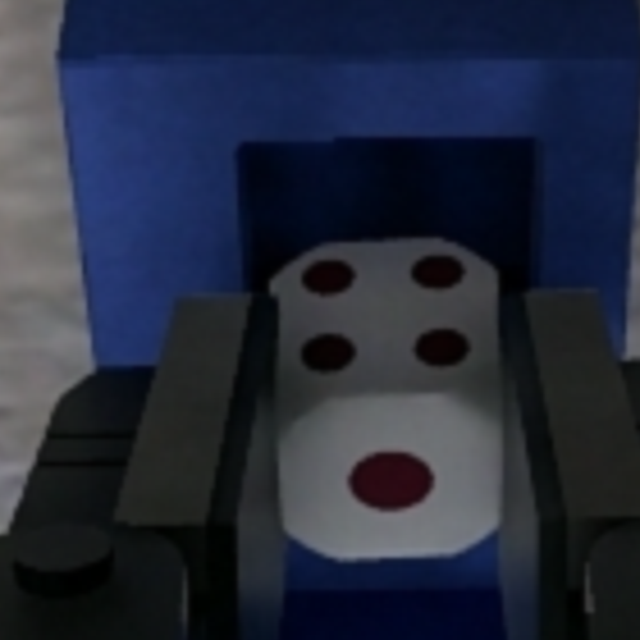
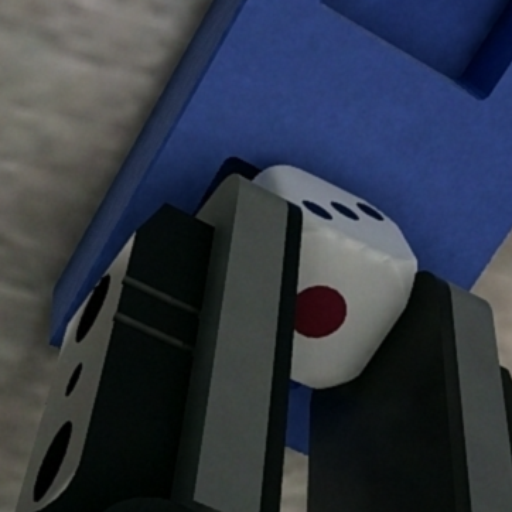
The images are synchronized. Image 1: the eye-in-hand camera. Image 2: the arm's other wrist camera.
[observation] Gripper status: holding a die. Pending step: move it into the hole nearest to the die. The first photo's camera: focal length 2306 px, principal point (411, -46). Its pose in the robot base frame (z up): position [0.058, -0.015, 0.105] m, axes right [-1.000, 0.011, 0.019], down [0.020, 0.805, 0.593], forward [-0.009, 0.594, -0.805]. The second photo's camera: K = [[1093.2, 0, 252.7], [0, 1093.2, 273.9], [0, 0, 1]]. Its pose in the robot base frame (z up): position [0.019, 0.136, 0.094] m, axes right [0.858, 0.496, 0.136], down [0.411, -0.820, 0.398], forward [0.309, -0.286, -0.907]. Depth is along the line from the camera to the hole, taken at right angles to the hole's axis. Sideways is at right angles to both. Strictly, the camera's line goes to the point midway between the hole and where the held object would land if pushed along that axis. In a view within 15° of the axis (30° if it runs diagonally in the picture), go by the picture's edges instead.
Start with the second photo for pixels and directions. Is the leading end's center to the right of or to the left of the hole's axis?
Right
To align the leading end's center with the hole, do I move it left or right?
Left
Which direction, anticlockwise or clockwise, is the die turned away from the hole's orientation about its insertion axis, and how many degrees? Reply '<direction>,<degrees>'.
anticlockwise,2
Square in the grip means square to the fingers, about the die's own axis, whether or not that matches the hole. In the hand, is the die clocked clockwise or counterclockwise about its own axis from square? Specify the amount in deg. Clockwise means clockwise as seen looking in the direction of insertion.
2° counterclockwise
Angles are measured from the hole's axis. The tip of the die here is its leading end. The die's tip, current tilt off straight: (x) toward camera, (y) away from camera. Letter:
x
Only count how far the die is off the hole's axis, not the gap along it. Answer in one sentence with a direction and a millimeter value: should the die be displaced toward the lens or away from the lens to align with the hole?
It should be displaced 3.2 mm away from the lens.
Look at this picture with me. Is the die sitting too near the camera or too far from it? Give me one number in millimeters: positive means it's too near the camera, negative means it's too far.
+3.2 mm
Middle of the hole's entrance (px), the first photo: (391, 252)
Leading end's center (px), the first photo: (387, 319)
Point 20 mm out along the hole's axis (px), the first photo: (395, 465)
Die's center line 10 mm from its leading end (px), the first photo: (389, 417)
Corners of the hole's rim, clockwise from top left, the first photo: (233, 141), (546, 136), (537, 355), (248, 360)
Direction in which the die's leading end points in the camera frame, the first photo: [-0.03, -0.55, 0.83]
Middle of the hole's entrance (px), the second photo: (264, 279)
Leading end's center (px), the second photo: (294, 243)
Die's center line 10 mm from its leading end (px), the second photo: (308, 284)
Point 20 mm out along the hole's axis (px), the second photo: (294, 363)
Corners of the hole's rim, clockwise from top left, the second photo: (228, 152), (396, 239), (296, 392), (132, 318)
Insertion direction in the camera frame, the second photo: [-0.14, -0.40, 0.91]
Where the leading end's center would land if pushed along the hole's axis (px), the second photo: (292, 239)
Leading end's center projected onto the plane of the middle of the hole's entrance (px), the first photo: (387, 307)
